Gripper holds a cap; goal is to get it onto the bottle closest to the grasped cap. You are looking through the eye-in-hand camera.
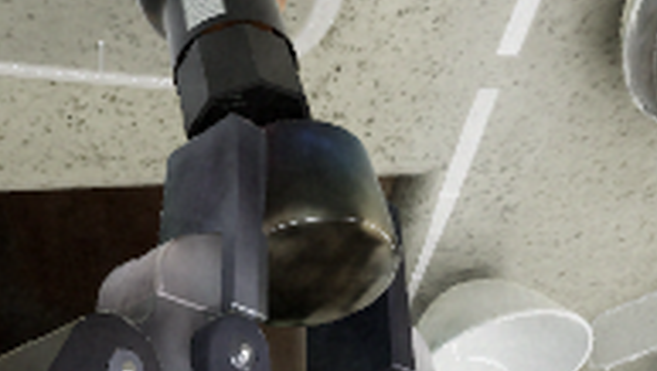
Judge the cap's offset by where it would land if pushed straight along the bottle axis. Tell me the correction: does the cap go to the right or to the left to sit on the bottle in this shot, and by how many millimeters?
To the left, 5 millimeters

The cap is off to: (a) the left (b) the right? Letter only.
b

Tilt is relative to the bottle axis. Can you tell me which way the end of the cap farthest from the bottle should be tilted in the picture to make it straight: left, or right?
Right

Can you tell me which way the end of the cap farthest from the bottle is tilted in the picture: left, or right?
Left

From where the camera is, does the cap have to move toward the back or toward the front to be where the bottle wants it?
front
